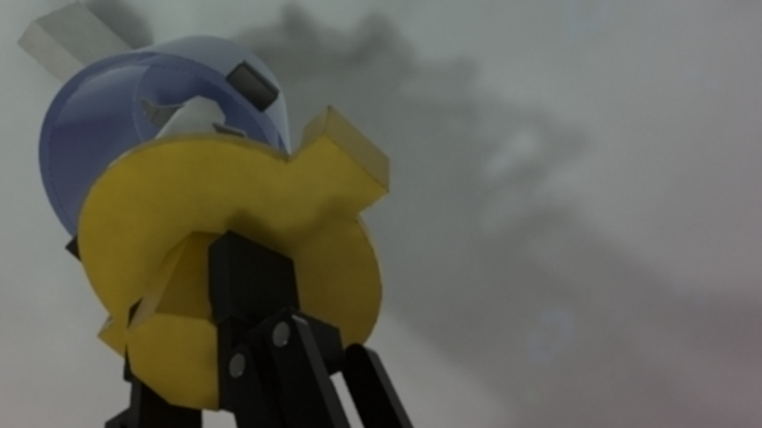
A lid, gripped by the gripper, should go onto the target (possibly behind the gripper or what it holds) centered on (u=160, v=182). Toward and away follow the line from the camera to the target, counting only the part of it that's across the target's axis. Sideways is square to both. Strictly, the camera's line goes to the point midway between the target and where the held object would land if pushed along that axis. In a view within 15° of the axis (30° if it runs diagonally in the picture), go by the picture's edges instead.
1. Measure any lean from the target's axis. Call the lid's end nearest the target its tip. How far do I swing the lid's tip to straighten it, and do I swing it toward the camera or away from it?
5°, away from the camera
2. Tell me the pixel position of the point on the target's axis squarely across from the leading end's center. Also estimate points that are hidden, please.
[151, 195]
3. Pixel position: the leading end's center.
[232, 241]
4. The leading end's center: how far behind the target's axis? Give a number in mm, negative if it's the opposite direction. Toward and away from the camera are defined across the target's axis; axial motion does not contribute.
1
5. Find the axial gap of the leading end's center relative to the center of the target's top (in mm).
7 mm
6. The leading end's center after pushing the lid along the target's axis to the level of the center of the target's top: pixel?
[238, 226]
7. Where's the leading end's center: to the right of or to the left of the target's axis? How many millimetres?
right, 22 mm
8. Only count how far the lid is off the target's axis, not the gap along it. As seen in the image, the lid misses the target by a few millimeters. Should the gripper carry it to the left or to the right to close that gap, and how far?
To the left, 22 mm
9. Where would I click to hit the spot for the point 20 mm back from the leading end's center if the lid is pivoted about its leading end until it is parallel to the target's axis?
[212, 295]
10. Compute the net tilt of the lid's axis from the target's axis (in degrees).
5°
